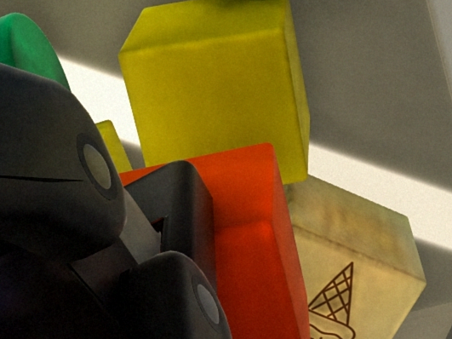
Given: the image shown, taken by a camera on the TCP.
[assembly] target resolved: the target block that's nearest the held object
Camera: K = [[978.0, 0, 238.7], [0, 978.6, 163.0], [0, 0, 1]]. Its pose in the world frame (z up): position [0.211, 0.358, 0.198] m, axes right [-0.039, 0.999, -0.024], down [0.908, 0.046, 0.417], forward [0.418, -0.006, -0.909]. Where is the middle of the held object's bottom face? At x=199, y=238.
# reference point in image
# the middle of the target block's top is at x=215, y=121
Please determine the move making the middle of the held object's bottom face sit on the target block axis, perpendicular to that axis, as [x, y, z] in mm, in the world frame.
[-9.1, 1.1, 0.0]
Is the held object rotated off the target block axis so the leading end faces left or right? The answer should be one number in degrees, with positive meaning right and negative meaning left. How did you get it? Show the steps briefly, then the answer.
Leading end at x=199, y=238
10 mm back along its center line: x=195, y=271
If it were straight, that would be at x=195, y=271
The difference has a component of 0.3 px left
At about 6.66 px/mm, that's 0.3 / 6.66 = 0.0 mm
Its back end leans asin(0.0 / 10) = 0° that way
Answer: 0
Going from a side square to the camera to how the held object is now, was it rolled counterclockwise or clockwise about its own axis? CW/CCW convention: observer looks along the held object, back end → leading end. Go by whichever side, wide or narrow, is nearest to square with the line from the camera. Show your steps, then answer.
Across its leading end, its midline runs from x=108, y=256 to x=292, y=220
Square to the camera, that would run from x=105, y=226 to x=293, y=251
So it's rolled about 21° counterclockwise
Answer: counterclockwise
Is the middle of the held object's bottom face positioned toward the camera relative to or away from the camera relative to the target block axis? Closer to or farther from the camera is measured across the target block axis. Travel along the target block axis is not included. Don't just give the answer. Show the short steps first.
Leading end at x=199, y=238, target block at x=215, y=121
Gap along the axis ≈ 27.6 mm
Pushed straight on, it lands at x=208, y=166
Its miss has a component of 45.6 px away from the camera
Scale that way ≈ 5.0 px/mm
Offset = 45.6 / 5.0 = 9.1 mm
Answer: away
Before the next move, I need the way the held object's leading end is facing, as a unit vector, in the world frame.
[0.00, 0.00, -1.00]
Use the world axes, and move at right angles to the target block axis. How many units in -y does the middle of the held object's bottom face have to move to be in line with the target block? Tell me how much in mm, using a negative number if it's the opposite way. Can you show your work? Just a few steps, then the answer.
Move right ≈ 0.3 mm, along [0.08, 1.00, 0.00]
Move away from the camera ≈ -9.1 mm, along [1.00, -0.08, 0.00]
y: 0.3 × 1.0 + -9.1 × -0.08 = 1.0 mm
Answer: -1.0
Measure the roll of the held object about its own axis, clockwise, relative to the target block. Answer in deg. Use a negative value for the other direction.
-3
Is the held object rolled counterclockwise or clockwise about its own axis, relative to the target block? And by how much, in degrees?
counterclockwise, 3°
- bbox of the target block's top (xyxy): [116, 26, 310, 207]
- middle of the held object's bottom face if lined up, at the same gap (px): x=207, y=188
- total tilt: 0°
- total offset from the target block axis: 9.1 mm
